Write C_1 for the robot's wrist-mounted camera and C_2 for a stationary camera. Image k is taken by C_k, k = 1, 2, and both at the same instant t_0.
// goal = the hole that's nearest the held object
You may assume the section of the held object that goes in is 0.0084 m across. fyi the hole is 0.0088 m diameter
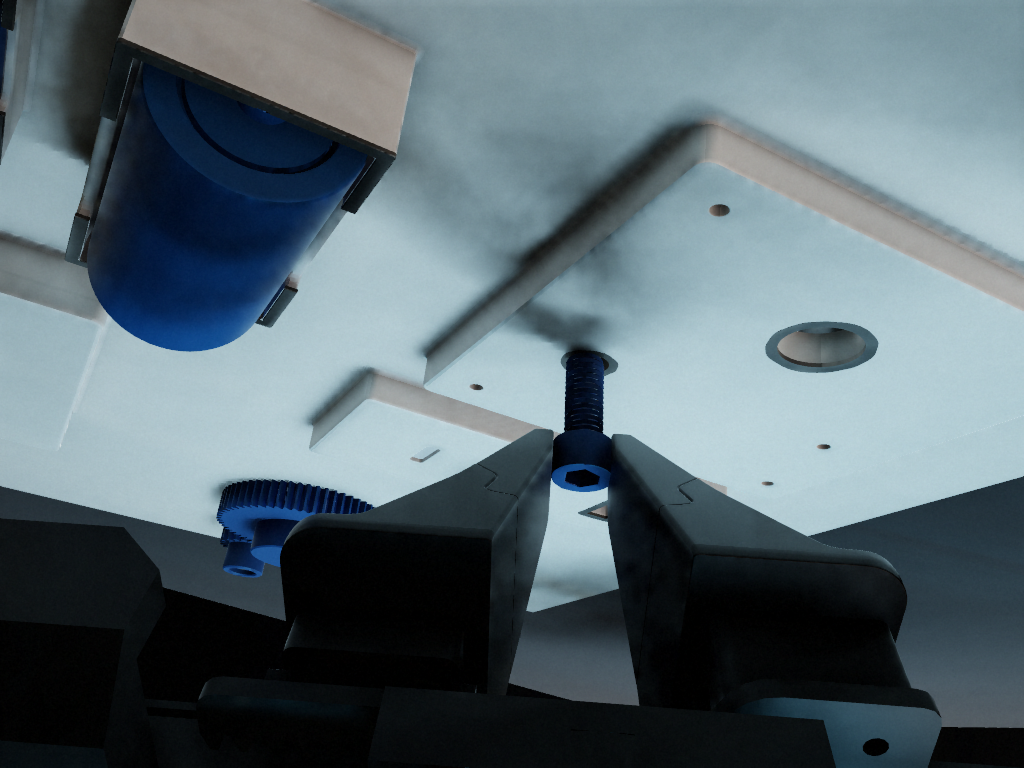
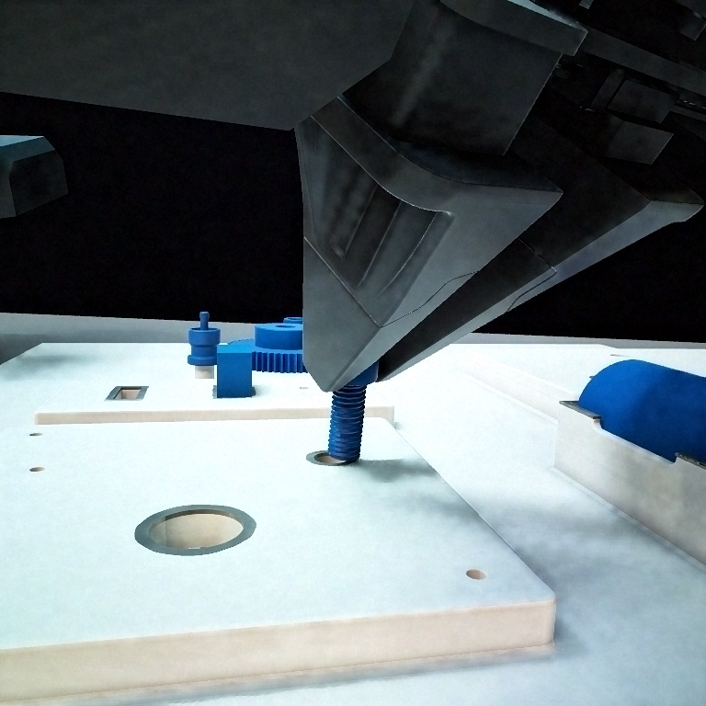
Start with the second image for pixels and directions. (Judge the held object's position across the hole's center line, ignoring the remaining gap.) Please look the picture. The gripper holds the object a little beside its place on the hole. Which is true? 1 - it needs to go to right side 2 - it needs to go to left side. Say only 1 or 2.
2
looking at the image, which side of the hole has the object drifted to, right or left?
right
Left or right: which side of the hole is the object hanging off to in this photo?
right
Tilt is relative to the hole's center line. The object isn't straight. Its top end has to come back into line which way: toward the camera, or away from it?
away
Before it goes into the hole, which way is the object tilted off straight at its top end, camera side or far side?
Camera side
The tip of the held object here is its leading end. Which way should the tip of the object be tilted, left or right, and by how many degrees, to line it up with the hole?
Right, 2 degrees
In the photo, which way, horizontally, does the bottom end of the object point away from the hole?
Left
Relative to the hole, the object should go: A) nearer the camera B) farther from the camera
B
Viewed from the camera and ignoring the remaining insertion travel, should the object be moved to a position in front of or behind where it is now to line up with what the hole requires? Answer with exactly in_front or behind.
behind
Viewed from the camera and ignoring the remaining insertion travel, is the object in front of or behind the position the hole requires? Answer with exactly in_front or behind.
in_front
